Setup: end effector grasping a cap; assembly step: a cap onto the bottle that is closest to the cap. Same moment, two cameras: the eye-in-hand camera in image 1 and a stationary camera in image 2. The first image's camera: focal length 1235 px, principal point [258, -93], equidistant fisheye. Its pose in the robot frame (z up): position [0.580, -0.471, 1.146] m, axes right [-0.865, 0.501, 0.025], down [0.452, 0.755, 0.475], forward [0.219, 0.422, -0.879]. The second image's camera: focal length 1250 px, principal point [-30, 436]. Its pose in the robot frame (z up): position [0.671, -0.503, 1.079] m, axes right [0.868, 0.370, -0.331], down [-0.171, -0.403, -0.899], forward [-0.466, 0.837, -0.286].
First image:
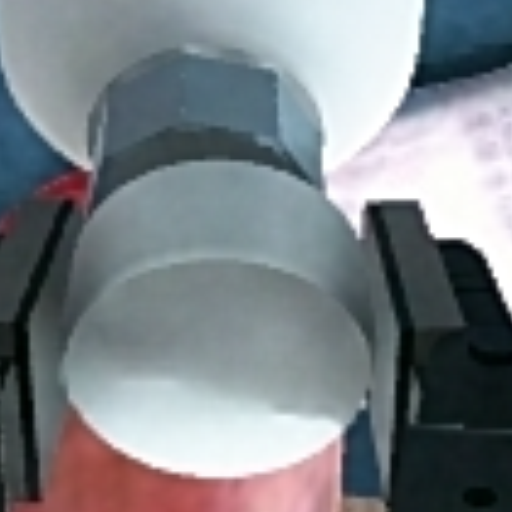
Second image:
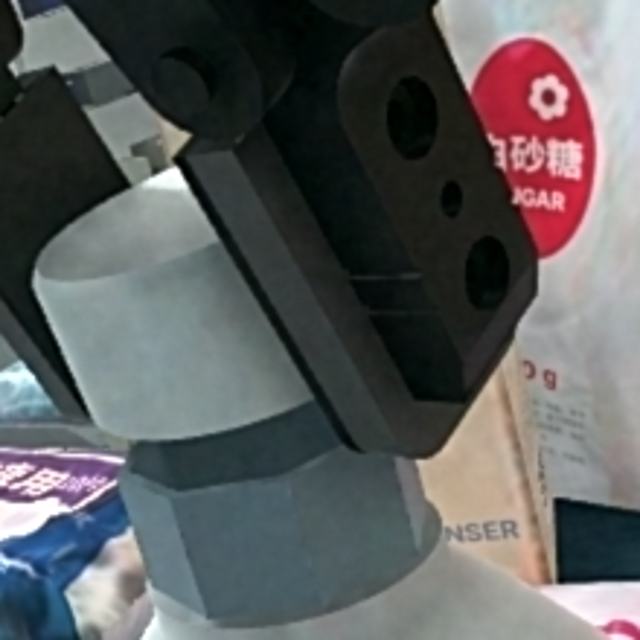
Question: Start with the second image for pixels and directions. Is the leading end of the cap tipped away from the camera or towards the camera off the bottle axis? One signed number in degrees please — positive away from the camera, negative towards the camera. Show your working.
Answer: Leading end at [247, 350]
10 mm back along its center line: [215, 266]
If it were straight, that would be at [222, 262]
The difference has a component of 1.7 px towards the camera
At about 2.14 px/mm, that's 1.7 / 2.14 = 0.8 mm
Its rear end leans asin(0.8 / 10) = 5° that way, so its leading end points away from the camera
Answer: 5
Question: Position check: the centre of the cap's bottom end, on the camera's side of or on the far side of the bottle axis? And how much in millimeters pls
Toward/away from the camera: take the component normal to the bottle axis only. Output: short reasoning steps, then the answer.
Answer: The second image: leading end at [247, 350], bottle at [253, 430]
The first image: leading end at [219, 280], bottle at [204, 215]
Let g be the gap along the axis, d the offset away from the second image's camera, and s the offset to the right in the second image
s ≈ 1.8 mm
In the second image it looks 8.4 mm out along the axis: 0.94 g + 0.35 d = 8.4
In the first image it looks 1.9 mm across the axis (right is positive): 0.74 d - 0.67 s = 1.9
Solving: g = 7.4 mm, d = 4.2 mm
Answer: far side, 4.2 mm
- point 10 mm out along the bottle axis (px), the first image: [203, 271]
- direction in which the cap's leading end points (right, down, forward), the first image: [-0.02, -0.38, 0.93]
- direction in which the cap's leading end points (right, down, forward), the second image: [0.41, 0.85, 0.34]
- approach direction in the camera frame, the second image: [0.33, 0.90, 0.29]
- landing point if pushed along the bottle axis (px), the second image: [266, 413]
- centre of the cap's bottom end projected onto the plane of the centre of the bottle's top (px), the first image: [219, 239]
